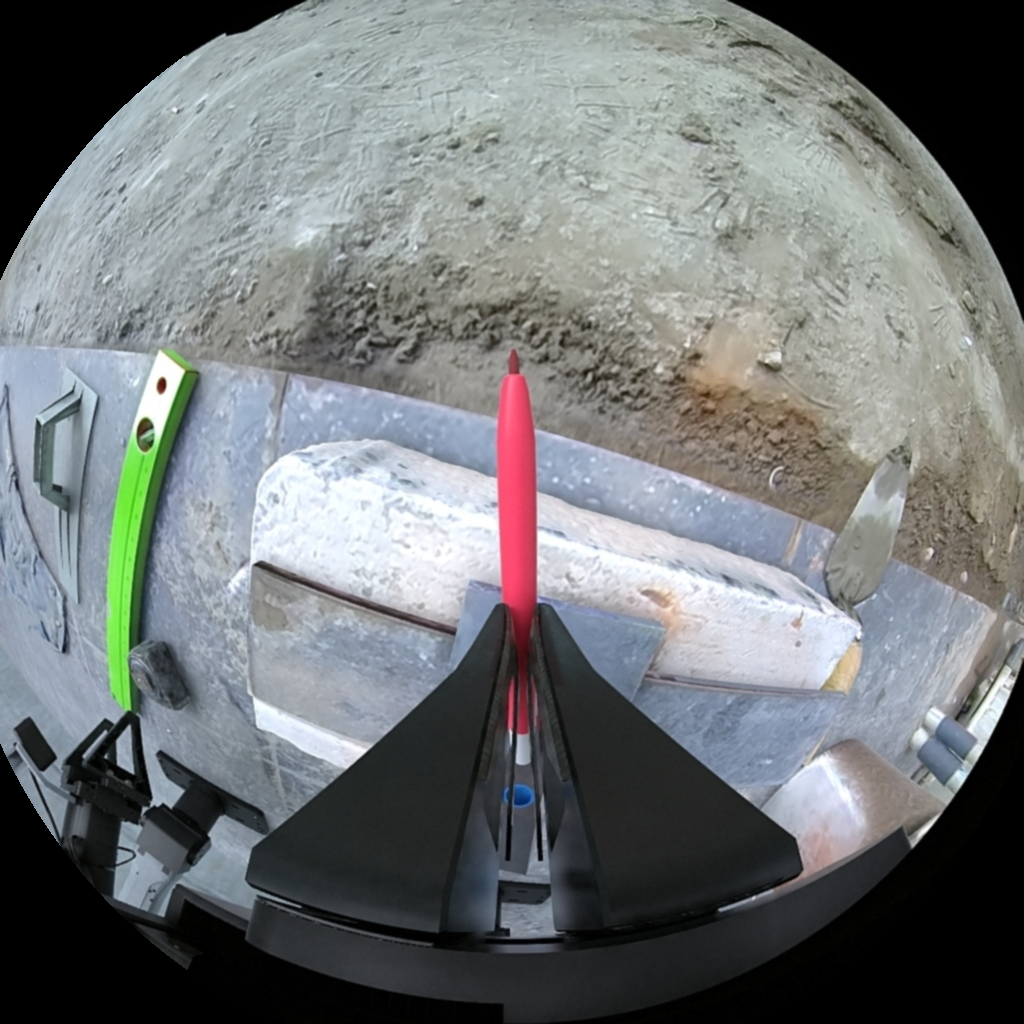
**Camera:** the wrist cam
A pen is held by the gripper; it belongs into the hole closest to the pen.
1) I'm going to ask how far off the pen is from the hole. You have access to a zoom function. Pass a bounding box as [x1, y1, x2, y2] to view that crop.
[400, 670, 570, 840]
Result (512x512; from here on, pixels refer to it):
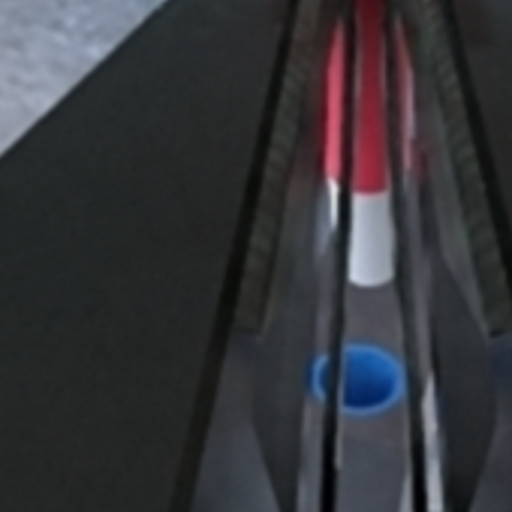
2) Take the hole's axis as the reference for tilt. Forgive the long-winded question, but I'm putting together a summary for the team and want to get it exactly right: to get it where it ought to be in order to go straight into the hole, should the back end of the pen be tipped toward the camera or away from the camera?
Away
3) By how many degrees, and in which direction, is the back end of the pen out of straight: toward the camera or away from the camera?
7.7°, toward the camera
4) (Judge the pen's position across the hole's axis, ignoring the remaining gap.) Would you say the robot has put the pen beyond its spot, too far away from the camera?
Yes
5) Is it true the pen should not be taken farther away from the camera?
Yes
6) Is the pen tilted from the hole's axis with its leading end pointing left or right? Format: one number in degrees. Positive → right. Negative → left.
3.4
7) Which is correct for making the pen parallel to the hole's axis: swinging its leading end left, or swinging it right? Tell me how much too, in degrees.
Left, 3.4°
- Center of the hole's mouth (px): x=358, y=378
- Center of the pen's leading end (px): x=369, y=264
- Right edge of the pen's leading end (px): x=402, y=265
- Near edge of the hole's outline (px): x=355, y=408
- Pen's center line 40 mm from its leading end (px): x=365, y=41
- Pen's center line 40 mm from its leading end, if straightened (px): x=392, y=9
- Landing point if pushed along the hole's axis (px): x=361, y=345
